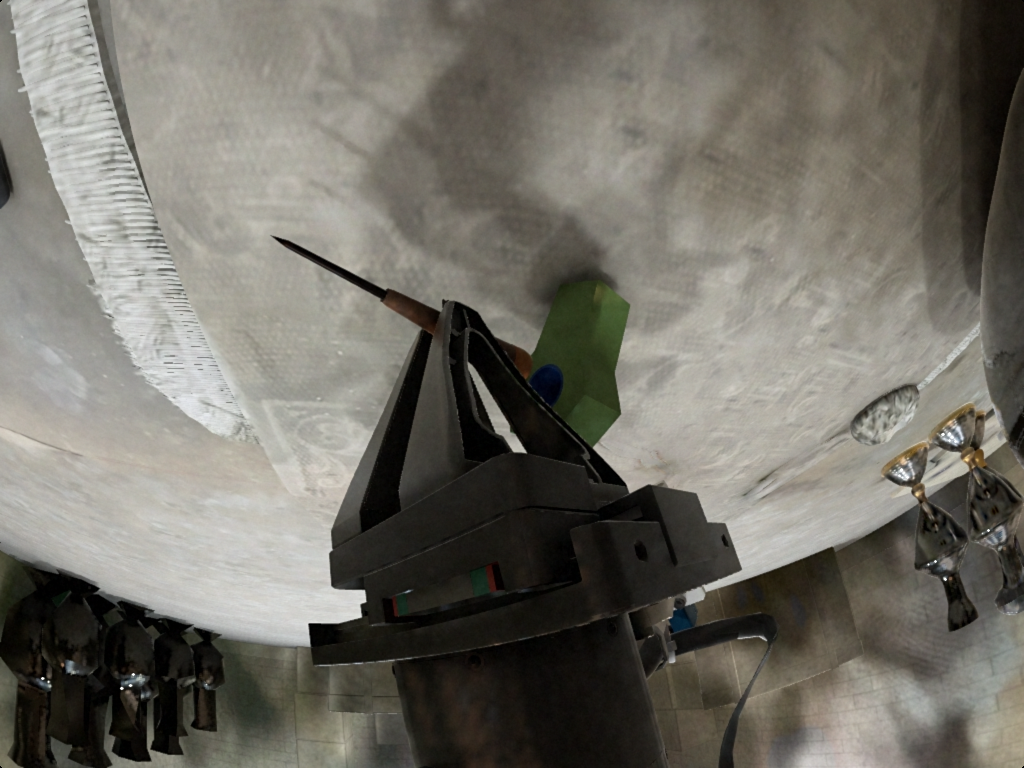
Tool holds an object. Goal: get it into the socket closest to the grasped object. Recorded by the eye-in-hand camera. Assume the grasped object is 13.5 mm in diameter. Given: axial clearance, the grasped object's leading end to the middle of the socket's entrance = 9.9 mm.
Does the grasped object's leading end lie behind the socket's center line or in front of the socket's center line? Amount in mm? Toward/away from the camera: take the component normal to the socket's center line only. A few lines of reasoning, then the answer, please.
Leading end at [523, 369], socket at [543, 389]
Gap along the axis ≈ 9.9 mm
Pushed straight in, it lands at [541, 379]
Its miss has a component of 6.0 px away from the viewer
Scale that way ≈ 1.62 px/mm
Offset = 6.0 / 1.62 = 3.7 mm
Answer: behind, 3.7 mm

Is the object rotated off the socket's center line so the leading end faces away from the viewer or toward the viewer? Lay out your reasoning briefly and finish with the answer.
Leading end at [523, 369]
50 mm back along its center line: [415, 311]
If it were straight, that would be at [411, 313]
The difference has a component of 3.0 px toward the viewer
At about 1.07 px/mm, that's 3.0 / 1.07 = 2.8 mm
Its back end leans asin(2.8 / 50) = 3° that way, so its leading end points away from the viewer
Answer: away

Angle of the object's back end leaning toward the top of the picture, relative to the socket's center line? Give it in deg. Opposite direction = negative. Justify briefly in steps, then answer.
Leading end at [523, 369]
50 mm back along its center line: [415, 311]
If it were straight, that would be at [411, 313]
The difference has a component of 3.3 px toward the top of the picture
At about 3.13 px/mm, that's 3.3 / 3.13 = 1.1 mm
Its back end leans asin(1.1 / 50) = 1° that way, so its leading end points toward the bottom of the picture
Answer: 1

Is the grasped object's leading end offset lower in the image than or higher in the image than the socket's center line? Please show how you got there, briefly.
Leading end at [523, 369], socket at [543, 389]
Gap along the axis ≈ 9.9 mm
Pushed straight in, it lands at [541, 379]
Its miss has a component of 8.1 px toward the top of the picture
Scale that way ≈ 2.56 px/mm
Offset = 8.1 / 2.56 = 3.2 mm
Answer: higher

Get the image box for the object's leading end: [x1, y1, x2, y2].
[512, 355, 535, 384]

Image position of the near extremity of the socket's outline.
[557, 396]

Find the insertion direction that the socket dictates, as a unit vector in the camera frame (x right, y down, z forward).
[0.73, 0.35, 0.58]

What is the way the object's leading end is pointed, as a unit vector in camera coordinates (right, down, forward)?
[0.69, 0.35, 0.63]

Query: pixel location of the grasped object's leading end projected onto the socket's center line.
[524, 380]
